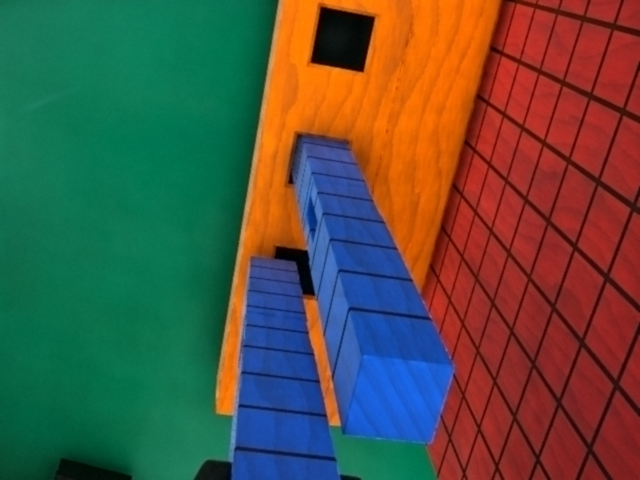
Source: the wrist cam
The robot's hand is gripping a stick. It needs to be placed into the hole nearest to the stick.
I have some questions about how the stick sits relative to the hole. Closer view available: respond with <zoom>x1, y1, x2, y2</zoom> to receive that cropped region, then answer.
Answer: <zoom>160, 230, 350, 420</zoom>
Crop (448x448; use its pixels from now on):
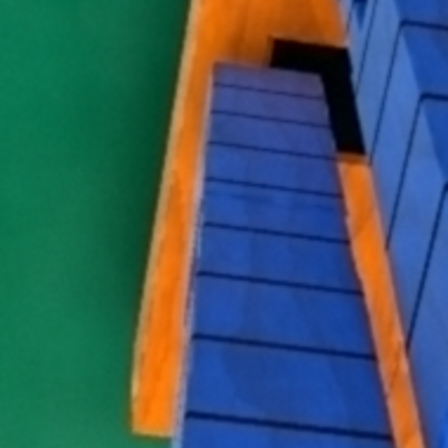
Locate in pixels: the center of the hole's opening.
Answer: [322, 101]
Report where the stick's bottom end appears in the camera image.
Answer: [259, 119]
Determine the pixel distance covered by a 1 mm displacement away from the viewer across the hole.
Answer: 6.8
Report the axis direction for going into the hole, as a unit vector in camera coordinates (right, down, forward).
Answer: [-0.09, -0.39, 0.91]
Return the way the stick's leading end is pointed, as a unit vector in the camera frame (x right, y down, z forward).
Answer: [-0.08, -0.18, 0.98]
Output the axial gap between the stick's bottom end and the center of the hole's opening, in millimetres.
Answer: 4.4
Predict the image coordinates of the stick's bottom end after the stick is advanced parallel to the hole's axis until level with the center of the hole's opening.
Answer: [258, 104]
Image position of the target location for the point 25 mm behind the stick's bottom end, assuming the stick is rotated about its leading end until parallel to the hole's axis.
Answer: [266, 214]
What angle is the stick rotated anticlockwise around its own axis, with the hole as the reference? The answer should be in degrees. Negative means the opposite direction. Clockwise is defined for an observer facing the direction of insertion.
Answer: 1
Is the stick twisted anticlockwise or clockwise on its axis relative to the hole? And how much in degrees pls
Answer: 1° anticlockwise
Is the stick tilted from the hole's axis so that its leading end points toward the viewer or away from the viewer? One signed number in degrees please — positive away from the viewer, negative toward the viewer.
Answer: 13
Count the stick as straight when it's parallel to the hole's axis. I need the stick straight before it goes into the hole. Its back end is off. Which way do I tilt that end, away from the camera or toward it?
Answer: Away from the camera.
